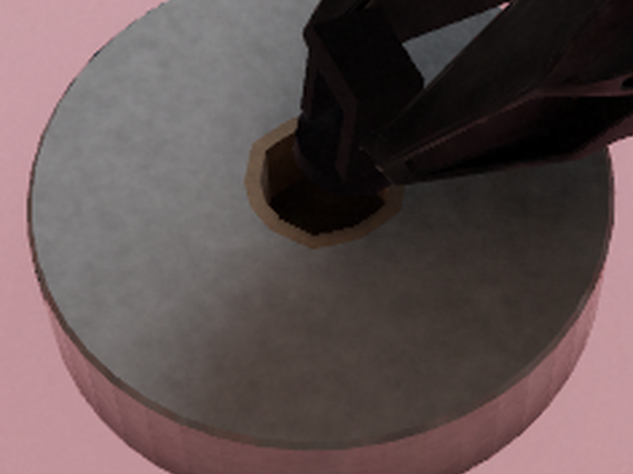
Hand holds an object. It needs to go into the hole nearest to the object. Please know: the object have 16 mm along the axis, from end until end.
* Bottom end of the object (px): (350, 152)
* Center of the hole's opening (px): (325, 176)
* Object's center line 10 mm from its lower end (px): (361, 91)
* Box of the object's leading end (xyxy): [292, 107, 407, 200]
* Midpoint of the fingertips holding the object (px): (339, 114)
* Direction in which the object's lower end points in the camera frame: [-0.18, 0.65, 0.74]
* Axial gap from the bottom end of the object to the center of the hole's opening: 9.0 mm
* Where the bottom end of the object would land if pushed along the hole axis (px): (351, 201)
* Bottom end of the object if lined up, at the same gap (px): (323, 127)
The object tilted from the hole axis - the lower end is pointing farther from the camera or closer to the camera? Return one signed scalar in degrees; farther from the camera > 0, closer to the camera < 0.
-1.6
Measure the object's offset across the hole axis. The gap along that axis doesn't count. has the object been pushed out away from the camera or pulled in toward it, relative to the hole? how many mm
pulled in toward the camera, 3.2 mm
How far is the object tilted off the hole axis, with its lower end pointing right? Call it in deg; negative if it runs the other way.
-6.6
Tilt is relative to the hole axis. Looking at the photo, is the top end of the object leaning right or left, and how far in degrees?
Right, 6.6°
